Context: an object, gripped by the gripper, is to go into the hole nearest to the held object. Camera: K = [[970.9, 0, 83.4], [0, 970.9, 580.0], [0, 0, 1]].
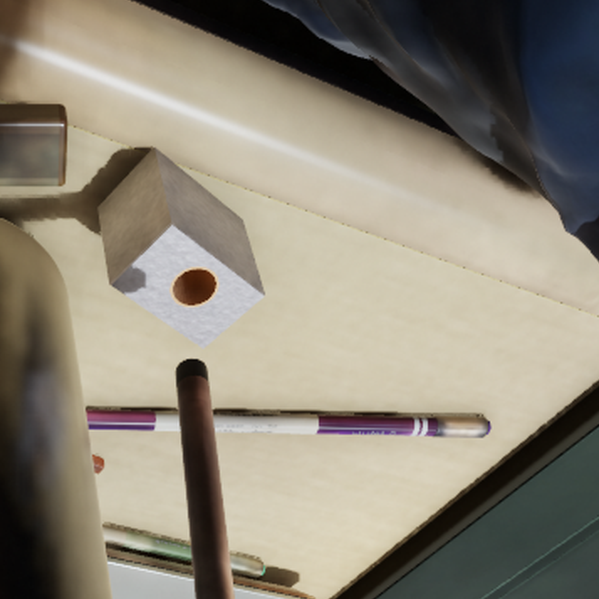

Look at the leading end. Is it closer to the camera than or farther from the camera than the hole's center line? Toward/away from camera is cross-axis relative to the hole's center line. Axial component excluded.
closer
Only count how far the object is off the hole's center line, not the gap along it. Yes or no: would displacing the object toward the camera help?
No
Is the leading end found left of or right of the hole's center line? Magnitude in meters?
left, 0.005 m
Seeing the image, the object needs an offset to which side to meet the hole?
The right
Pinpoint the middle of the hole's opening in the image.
[194, 287]
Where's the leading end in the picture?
[191, 368]
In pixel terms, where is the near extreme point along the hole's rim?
[190, 269]
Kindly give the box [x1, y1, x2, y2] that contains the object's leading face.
[174, 356, 207, 380]
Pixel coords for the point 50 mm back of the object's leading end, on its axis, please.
[207, 530]
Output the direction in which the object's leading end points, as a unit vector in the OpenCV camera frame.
[-0.01, -0.81, 0.58]
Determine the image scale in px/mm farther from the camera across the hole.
3.0
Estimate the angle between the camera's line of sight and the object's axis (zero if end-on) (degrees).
42.6 degrees
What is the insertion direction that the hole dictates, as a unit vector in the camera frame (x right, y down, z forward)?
[-0.08, -0.81, 0.59]
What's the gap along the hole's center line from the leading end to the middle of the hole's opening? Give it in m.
0.036 m
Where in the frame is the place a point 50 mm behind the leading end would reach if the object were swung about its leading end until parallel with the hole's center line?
[224, 528]
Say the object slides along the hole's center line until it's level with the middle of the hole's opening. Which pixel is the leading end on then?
[171, 276]
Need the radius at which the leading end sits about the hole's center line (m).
0.007 m
